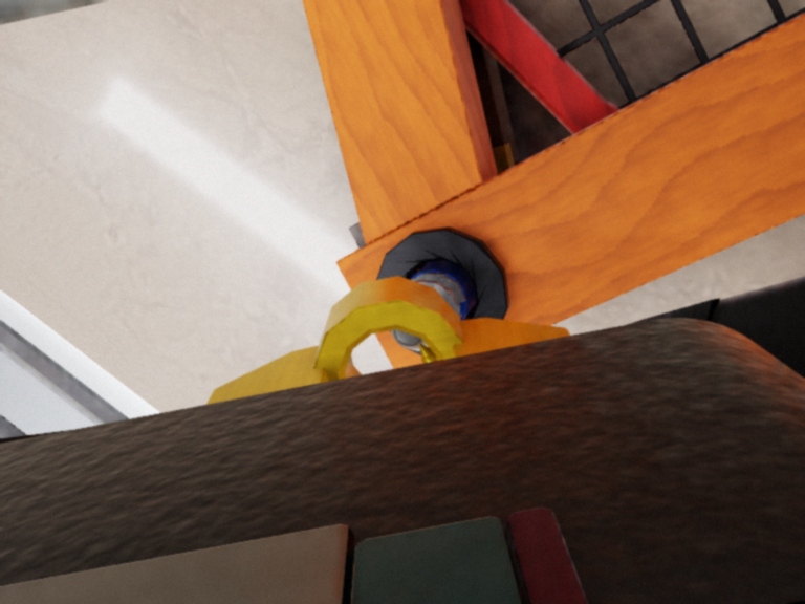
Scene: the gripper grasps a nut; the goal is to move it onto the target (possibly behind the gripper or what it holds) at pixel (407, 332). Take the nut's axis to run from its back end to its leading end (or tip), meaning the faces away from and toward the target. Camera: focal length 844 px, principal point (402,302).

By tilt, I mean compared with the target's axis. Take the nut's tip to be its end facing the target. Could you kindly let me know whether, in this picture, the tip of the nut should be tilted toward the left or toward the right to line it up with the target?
The tip should be tilted toward the right.
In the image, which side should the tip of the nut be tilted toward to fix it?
Right
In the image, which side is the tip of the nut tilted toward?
Left
